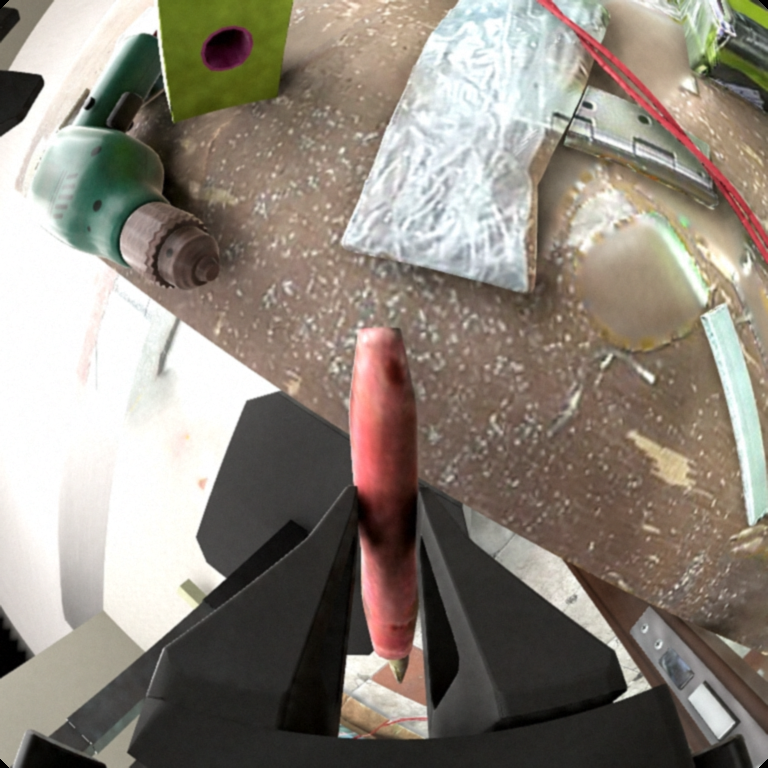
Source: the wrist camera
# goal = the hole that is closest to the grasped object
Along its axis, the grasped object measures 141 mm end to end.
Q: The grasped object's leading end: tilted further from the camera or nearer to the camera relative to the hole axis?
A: nearer

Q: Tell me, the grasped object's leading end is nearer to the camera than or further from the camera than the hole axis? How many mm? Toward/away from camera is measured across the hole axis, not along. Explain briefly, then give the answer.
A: Leading end at [379, 329], hole at [227, 49]
Gap along the axis ≈ 145.0 mm
Pushed straight in, it lands at [240, 52]
Its miss has a component of 8.2 px further from the camera
Scale that way ≈ 1.62 px/mm
Offset = 8.2 / 1.62 = 5.1 mm
Final answer: further, 5.1 mm

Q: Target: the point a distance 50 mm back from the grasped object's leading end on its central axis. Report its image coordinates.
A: [384, 495]

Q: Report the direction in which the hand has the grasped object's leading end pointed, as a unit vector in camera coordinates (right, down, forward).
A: [-0.03, -1.00, -0.05]

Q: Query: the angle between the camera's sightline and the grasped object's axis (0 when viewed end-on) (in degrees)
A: 84°

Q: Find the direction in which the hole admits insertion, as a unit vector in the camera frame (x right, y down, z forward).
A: [-0.43, -0.90, 0.00]
